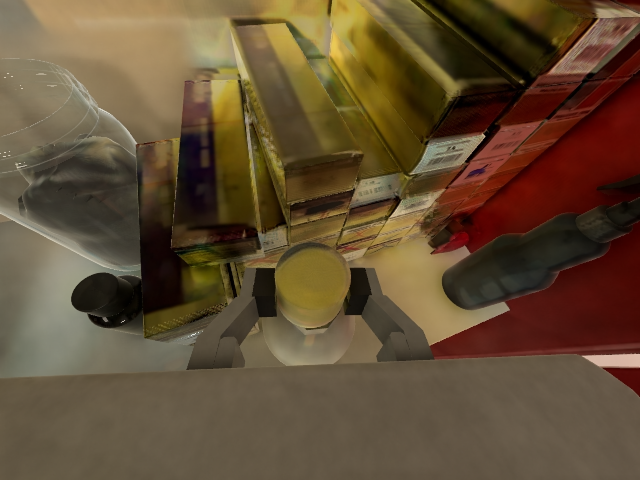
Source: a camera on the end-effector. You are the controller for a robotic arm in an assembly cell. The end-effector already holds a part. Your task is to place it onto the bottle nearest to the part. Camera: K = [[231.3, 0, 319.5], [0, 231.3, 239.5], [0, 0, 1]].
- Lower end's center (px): x=310, y=295
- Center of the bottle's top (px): x=314, y=303
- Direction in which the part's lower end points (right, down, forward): [-0.09, 0.61, 0.79]
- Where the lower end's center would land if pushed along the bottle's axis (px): x=309, y=298
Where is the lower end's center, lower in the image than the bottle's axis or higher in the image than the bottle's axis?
Higher
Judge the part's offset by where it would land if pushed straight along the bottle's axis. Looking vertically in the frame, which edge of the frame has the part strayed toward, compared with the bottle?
The top edge
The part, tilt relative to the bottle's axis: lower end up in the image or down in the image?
Down
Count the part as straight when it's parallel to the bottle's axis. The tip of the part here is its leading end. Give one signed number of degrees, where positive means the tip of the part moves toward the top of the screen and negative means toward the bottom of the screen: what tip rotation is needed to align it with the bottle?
9.4
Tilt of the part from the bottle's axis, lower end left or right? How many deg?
Right, 0.4°
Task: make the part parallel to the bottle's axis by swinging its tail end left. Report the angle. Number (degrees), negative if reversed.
-0.4
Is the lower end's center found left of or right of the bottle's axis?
Left
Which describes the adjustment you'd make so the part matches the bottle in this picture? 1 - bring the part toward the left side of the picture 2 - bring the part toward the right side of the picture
2
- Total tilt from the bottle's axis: 9.4°
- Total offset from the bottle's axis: 4.0 mm
